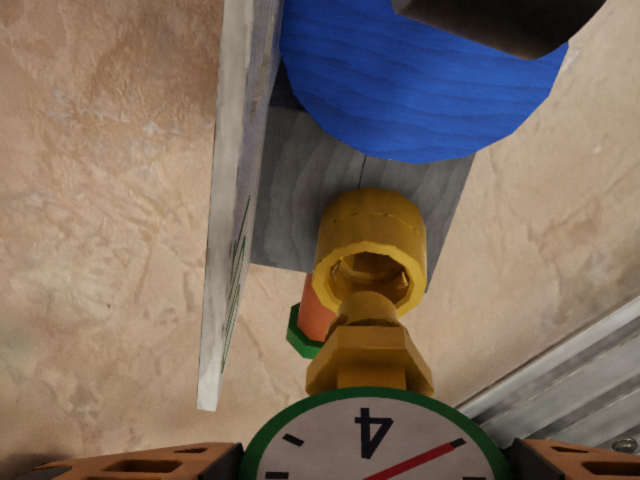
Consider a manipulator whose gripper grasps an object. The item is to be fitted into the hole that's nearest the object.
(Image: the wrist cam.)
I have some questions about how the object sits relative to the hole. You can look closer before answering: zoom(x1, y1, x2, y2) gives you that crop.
zoom(220, 100, 600, 480)
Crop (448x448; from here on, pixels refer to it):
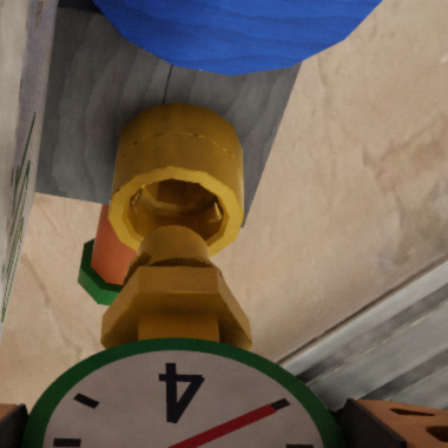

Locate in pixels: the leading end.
[172, 250]

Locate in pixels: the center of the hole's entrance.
[175, 217]

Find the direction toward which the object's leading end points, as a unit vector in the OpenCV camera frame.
[0.03, -0.50, 0.87]

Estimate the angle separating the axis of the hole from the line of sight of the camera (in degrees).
45°

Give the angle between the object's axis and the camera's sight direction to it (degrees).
36°

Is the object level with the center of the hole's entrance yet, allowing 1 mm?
No

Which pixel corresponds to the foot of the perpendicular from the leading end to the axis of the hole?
[173, 256]

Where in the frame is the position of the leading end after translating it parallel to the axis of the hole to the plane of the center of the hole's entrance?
[175, 212]

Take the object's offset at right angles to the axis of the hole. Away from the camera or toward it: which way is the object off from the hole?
toward

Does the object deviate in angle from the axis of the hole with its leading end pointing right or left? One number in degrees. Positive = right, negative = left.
-3

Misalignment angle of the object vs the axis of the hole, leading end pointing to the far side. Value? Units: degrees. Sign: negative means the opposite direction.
12

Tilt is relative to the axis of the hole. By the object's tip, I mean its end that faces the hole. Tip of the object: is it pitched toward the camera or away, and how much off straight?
Away, 12°
